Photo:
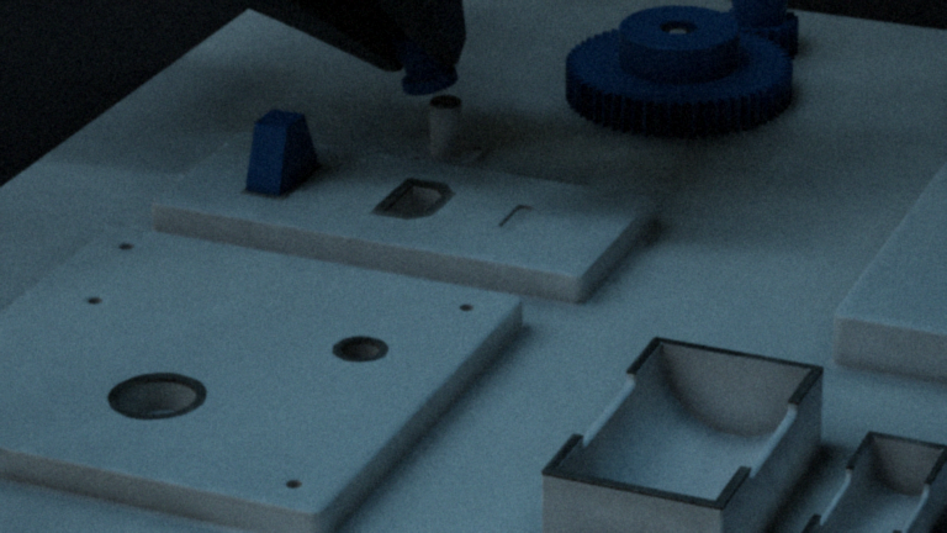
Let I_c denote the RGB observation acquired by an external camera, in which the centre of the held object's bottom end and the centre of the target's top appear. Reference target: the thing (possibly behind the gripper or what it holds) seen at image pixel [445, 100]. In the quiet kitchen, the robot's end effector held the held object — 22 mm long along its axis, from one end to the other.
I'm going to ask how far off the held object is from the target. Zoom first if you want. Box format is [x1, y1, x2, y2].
[380, 20, 510, 150]
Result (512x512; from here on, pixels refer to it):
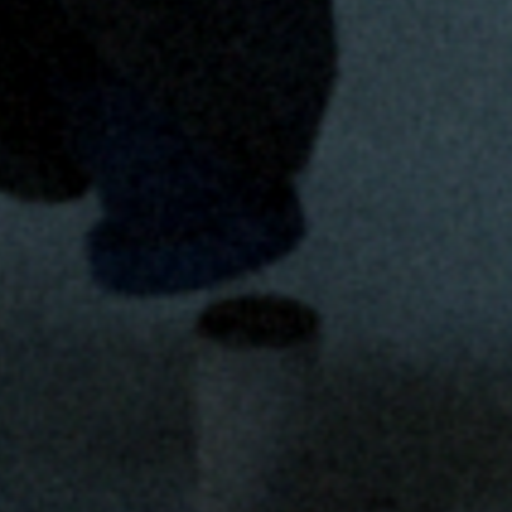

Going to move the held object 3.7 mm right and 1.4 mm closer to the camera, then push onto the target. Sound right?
Not yet. Swing the held object's upper end 13° right and 6° closer to the camera, pivoting on its bottom. Then make that move, and slide it straight on.
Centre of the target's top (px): (257, 317)
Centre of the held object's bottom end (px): (201, 259)
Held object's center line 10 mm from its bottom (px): (165, 119)
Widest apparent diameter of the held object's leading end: 220 px
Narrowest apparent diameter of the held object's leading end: 58 px
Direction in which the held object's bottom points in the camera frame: [0.24, 0.92, 0.32]
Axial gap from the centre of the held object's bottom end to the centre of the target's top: 3.7 mm
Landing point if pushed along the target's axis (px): (202, 310)
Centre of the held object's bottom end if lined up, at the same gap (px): (256, 266)
